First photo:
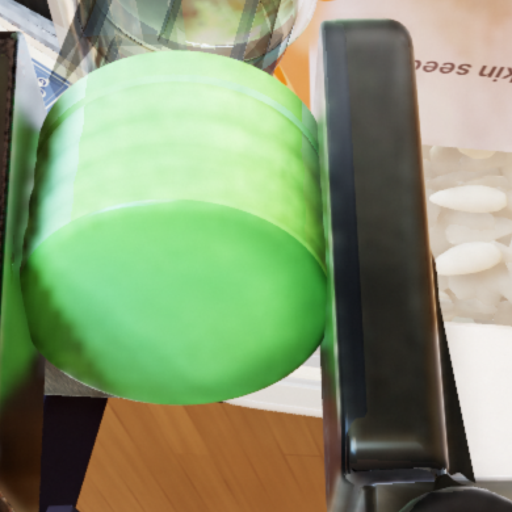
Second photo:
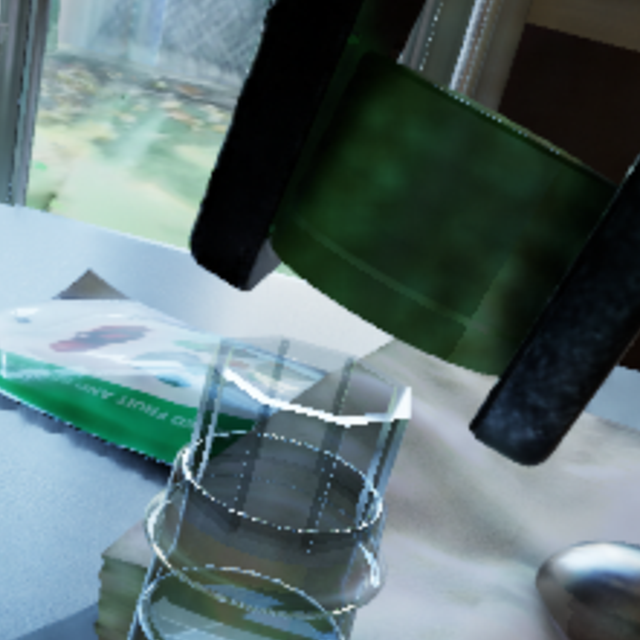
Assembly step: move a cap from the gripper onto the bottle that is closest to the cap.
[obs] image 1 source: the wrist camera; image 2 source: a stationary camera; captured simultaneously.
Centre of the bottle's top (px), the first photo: (153, 106)
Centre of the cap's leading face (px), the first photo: (182, 160)
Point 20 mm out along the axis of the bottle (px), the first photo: (97, 278)
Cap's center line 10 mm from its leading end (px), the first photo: (178, 242)
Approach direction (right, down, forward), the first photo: [0.20, -0.74, 0.64]
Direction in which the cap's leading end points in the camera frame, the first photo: [0.00, -0.67, 0.74]
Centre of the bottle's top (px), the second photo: (312, 376)
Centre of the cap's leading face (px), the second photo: (391, 304)
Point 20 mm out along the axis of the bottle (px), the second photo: (372, 160)
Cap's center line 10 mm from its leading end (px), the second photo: (448, 203)
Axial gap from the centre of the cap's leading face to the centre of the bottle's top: 8 mm
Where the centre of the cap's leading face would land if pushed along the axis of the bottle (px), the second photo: (367, 385)
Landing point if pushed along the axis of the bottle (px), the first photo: (201, 94)
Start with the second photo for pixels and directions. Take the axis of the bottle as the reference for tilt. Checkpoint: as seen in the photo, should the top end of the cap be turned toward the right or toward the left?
left
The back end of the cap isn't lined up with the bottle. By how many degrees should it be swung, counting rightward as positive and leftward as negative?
-12°
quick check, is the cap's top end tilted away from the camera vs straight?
yes
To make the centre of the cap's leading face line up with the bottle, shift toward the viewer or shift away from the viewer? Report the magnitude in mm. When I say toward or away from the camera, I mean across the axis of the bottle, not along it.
2 mm toward
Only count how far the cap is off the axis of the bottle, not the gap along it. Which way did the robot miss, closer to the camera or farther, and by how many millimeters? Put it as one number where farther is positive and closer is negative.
+2 mm
